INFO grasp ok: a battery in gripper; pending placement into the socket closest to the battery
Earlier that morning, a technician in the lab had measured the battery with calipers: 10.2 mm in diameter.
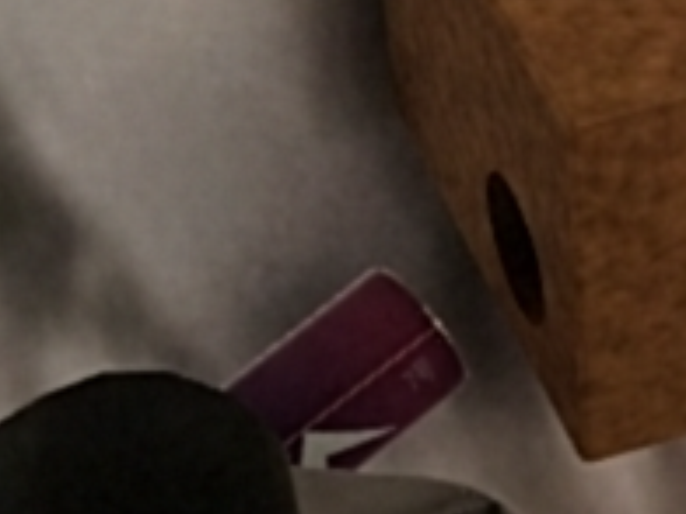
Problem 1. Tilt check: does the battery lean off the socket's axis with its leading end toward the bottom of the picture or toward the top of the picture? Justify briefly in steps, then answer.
Leading end at (427, 319)
10 mm back along its center line: (315, 408)
If it were straight, that would be at (290, 358)
The difference has a component of 54.9 px toward the bottom of the picture
At about 14.56 px/mm, that's 54.9 / 14.56 = 3.8 mm
Its tail end leans asin(3.8 / 10) = 22° that way, so its leading end points toward the top of the picture
Answer: Up

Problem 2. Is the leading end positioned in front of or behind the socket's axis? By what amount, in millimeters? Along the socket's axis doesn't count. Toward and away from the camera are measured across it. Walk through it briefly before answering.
Leading end at (427, 319), socket at (515, 249)
Gap along the axis ≈ 5.5 mm
Pushed straight in, it lands at (502, 298)
Its miss has a component of 25.9 px away from the viewer
Scale that way ≈ 3.15 px/mm
Offset = 25.9 / 3.15 = 8.2 mm
Answer: Behind, 8.2 mm

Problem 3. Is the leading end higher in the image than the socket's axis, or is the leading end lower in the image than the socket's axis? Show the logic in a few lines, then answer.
Leading end at (427, 319), socket at (515, 249)
Gap along the axis ≈ 5.5 mm
Pushed straight in, it lands at (502, 298)
Its miss has a component of 43.4 px toward the bottom of the picture
Scale that way ≈ 14.72 px/mm
Offset = 43.4 / 14.72 = 2.9 mm
Answer: Lower

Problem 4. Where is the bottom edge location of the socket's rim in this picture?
(538, 328)

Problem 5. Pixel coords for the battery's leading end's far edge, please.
(415, 321)

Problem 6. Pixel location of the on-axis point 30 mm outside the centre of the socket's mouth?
(80, 371)

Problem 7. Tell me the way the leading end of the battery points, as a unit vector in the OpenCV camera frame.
[0.79, -0.60, 0.14]
